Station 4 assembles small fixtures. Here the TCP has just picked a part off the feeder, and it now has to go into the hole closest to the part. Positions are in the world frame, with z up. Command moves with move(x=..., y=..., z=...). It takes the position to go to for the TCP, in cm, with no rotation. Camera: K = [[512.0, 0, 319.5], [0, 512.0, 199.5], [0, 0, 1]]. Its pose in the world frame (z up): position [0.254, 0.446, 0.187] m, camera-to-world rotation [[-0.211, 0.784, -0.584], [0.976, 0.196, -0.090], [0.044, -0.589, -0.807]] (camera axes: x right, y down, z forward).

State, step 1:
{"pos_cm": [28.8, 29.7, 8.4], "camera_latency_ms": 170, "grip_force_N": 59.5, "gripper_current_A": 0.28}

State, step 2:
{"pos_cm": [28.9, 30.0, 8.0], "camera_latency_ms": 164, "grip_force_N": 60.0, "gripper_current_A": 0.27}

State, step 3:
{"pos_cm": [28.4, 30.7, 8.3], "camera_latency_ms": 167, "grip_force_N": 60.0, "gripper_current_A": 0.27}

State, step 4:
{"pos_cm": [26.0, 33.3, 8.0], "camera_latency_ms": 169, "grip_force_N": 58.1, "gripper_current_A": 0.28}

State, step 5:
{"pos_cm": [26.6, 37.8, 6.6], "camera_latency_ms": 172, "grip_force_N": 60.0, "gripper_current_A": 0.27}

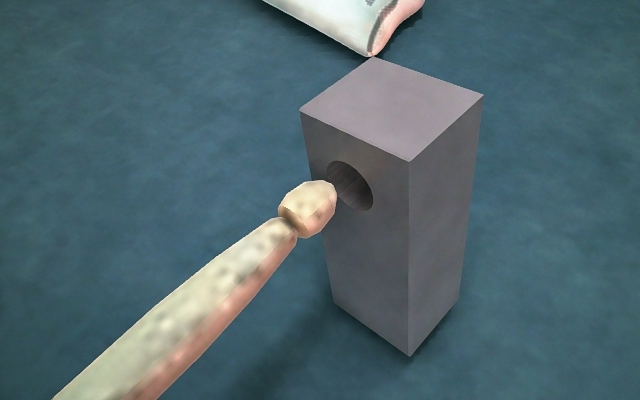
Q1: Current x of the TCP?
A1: 26.6 cm
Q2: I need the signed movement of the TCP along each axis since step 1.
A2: [-2.2, 8.1, -1.8]
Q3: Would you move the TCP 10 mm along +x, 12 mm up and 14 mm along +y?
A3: move(x=27.6, y=39.2, z=7.8)
